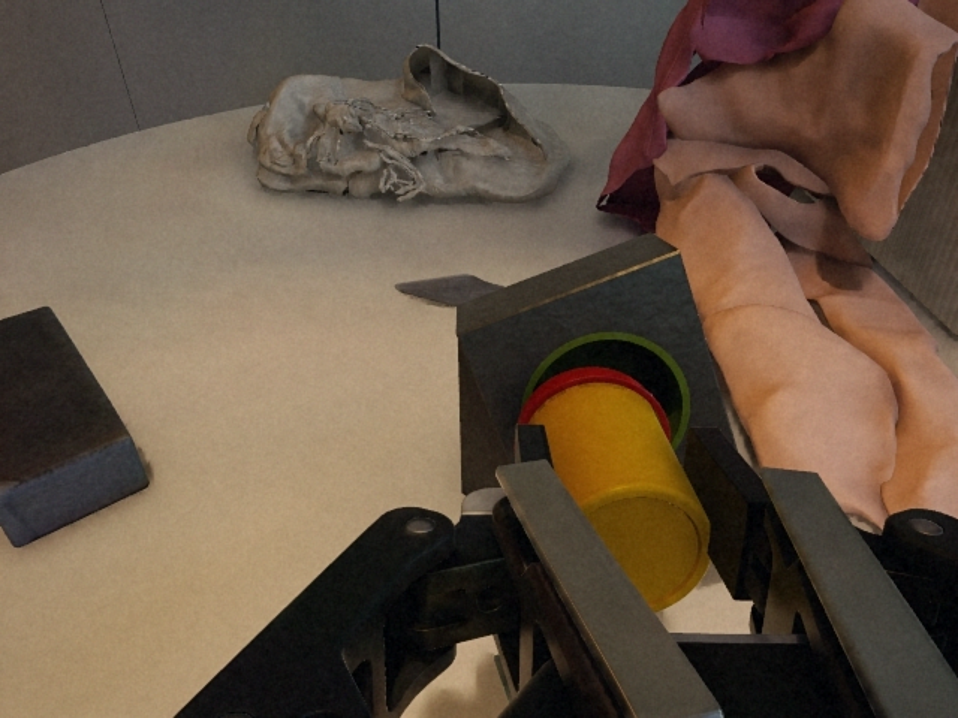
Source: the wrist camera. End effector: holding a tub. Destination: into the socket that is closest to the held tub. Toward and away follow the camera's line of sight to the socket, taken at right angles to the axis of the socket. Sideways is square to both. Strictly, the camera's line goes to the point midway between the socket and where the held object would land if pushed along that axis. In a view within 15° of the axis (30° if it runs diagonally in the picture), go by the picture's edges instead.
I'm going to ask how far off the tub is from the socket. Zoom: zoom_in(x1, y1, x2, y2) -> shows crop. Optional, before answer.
zoom_in(450, 340, 770, 660)
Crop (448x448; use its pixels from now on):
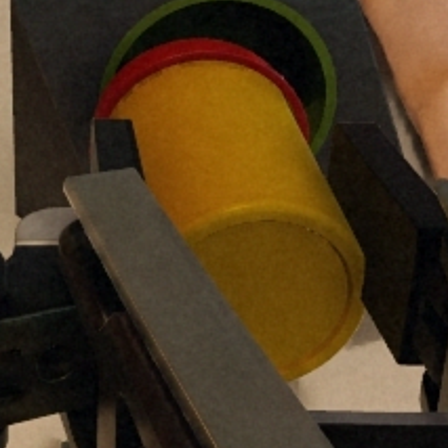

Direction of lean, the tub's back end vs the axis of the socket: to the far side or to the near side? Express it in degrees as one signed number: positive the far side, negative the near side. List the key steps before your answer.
If it were straight, the tub would be seen about 27° from end-on
It's seen about 30° from end-on
Its back end leans 30 - 27 = 3° to the far side, so its leading end points to the near side
Final answer: 3

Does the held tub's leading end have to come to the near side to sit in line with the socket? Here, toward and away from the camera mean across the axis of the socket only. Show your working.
Leading end at (191, 128), socket at (217, 103)
Gap along the axis ≈ 1.9 mm
Pushed straight in, it lands at (190, 125)
Its miss has a component of 9.8 px to the far side
Scale that way ≈ 4.32 px/mm
Offset = 9.8 / 4.32 = 2.3 mm
Final answer: yes

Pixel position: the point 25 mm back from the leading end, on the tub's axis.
(215, 192)

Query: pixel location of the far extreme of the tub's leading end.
(226, 206)

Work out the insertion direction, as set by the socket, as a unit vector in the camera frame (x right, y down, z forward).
[-0.02, -0.32, 0.95]

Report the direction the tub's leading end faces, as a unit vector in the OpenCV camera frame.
[-0.03, -0.38, 0.92]

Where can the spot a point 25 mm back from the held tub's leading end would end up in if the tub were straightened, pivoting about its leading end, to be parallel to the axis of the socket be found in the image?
(213, 185)
